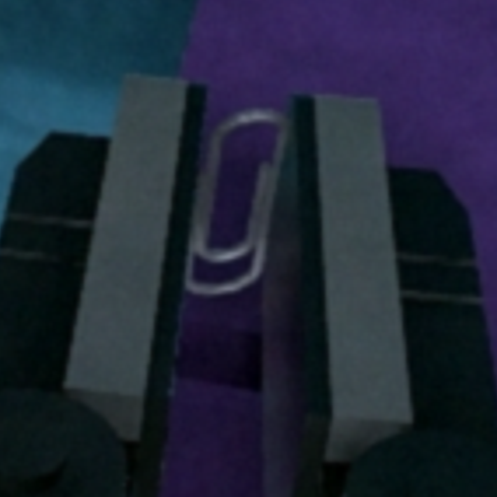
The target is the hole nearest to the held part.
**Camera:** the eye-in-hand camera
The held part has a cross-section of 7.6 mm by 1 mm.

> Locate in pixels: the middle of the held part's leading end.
(218, 291)
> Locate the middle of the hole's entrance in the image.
(236, 357)
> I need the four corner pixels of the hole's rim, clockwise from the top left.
(170, 317), (312, 342), (304, 399), (158, 373)
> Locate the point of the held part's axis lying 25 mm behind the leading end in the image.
(243, 140)
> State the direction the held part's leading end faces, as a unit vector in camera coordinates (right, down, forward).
[-0.06, 0.54, 0.84]
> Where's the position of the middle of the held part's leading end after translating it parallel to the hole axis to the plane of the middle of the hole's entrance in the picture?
(217, 297)
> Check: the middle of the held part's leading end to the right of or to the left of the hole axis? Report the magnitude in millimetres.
left, 2.4 mm
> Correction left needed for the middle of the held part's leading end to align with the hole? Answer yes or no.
no
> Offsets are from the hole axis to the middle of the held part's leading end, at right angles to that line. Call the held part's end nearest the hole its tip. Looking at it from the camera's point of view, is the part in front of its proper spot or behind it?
behind
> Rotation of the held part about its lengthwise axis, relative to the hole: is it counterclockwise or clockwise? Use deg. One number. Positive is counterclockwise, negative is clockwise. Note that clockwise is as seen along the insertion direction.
20
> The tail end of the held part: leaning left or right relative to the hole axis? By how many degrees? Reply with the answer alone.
right, 1°
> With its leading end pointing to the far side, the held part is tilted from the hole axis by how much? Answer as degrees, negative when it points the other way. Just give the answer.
10
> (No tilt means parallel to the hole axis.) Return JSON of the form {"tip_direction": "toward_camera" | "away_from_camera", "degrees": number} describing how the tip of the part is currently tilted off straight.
{"tip_direction": "away_from_camera", "degrees": 10}
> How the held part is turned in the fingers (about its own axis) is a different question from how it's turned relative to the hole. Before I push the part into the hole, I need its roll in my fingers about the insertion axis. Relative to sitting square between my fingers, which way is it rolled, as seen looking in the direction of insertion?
Counterclockwise
